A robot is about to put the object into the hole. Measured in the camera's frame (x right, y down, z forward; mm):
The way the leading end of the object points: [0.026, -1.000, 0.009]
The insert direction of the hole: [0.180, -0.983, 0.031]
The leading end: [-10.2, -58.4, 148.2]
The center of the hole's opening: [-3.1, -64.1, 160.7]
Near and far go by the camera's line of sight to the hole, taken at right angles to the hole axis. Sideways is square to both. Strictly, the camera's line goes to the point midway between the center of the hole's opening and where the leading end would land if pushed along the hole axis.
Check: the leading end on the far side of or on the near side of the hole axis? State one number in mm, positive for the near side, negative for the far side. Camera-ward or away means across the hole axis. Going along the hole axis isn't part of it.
+12

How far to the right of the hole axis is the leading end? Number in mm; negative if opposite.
-7

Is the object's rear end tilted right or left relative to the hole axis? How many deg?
9° right
